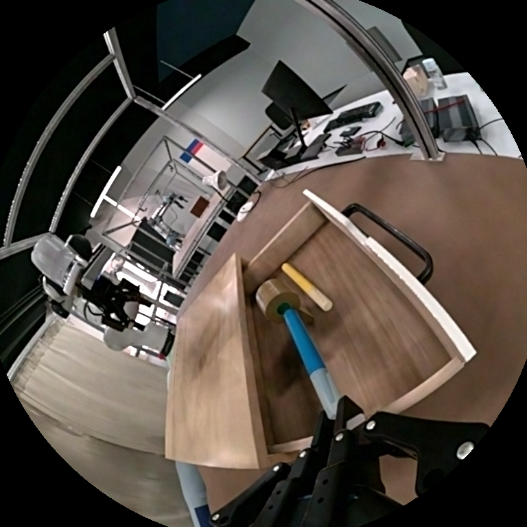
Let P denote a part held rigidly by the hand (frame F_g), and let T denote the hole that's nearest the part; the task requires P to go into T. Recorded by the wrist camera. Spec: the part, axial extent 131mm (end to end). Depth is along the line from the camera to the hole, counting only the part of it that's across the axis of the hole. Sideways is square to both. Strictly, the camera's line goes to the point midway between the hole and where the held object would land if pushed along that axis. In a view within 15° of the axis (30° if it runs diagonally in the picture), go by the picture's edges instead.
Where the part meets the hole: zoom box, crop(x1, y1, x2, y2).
crop(240, 280, 340, 380)
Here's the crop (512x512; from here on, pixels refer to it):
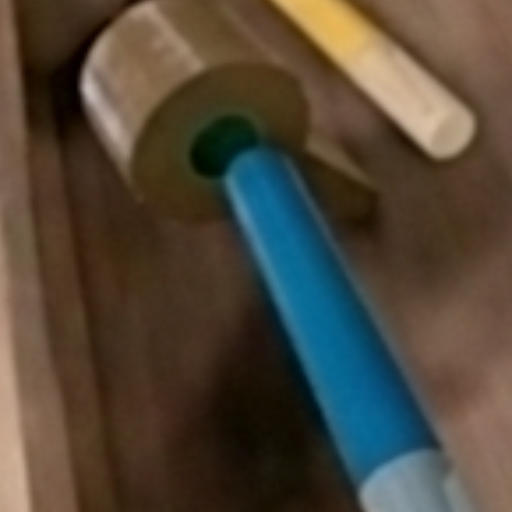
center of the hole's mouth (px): (223, 147)
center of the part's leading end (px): (254, 169)
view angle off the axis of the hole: 43°
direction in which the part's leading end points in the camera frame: [-0.15, -0.33, 0.93]
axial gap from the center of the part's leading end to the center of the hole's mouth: 11.2 mm
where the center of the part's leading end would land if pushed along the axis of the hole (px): (233, 142)
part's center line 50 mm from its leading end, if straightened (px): (368, 313)
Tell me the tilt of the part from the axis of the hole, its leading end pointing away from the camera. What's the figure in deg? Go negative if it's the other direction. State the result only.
+8
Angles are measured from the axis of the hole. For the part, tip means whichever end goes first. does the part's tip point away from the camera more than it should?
yes
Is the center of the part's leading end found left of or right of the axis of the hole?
right
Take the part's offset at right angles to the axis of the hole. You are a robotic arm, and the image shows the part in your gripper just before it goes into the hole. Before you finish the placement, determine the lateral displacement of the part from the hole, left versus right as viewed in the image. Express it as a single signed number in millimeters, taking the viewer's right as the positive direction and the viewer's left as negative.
+2.3 mm
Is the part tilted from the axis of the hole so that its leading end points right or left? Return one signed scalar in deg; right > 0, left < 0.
+8
